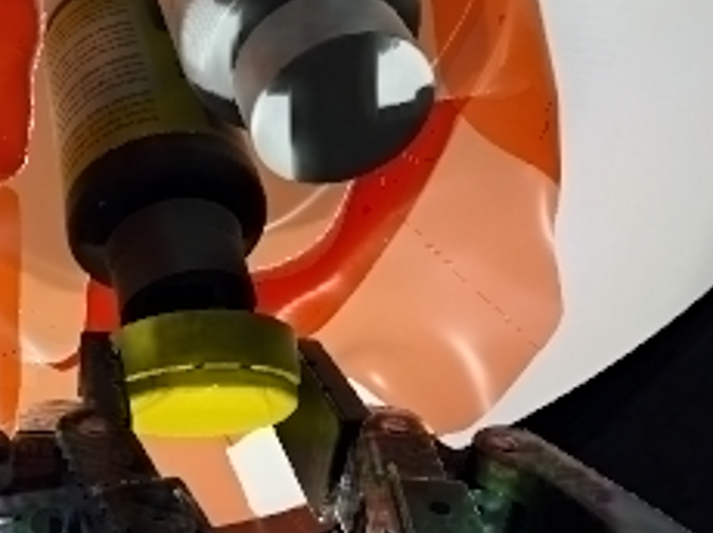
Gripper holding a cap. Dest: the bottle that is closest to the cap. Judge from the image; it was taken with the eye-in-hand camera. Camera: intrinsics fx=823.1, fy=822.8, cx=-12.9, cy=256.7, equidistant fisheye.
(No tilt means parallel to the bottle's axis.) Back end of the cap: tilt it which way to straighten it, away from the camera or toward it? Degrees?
Toward the camera, 13°
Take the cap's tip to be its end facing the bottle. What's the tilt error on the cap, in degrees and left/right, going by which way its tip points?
9° right
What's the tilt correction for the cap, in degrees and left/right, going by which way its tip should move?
9° left
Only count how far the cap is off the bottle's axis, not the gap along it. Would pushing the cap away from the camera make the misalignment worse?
No
